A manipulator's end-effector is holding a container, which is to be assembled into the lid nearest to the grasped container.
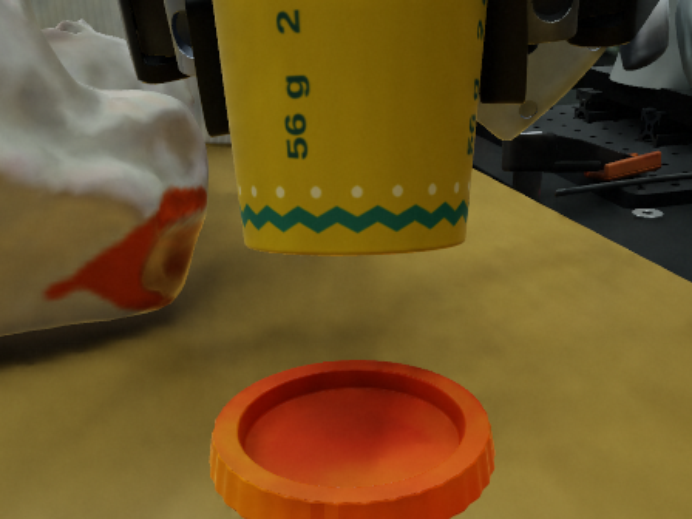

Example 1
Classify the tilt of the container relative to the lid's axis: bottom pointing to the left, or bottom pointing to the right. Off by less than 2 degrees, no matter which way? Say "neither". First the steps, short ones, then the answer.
Bottom at (355, 242)
30 mm back along its center line: (351, 38)
If it were straight, that would be at (349, 38)
The difference has a component of 1.6 px to the right
At about 6.93 px/mm, that's 1.6 / 6.93 = 0.2 mm
Its top leans asin(0.2 / 30) = 0° that way
Answer: neither

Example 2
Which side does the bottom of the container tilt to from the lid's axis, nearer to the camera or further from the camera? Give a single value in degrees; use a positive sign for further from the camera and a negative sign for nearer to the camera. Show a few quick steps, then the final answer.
If it were straight, the container would be seen about 71° from end-on
It's seen about 84° from end-on
Its top leans 84 - 71 = 13° further from the camera, so its bottom points nearer to the camera
Answer: -13
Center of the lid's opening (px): (351, 420)
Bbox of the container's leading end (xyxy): [244, 232, 466, 256]
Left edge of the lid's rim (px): (238, 424)
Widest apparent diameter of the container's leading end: 222 px
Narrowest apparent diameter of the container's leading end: 24 px
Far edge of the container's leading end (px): (354, 232)
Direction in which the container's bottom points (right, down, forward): [0.02, 0.97, 0.26]
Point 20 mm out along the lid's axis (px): (348, 315)

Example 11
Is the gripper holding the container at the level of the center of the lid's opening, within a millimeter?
No
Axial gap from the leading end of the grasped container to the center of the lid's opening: 32.0 mm
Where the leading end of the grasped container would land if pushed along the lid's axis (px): (359, 418)
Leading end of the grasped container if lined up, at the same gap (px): (346, 244)
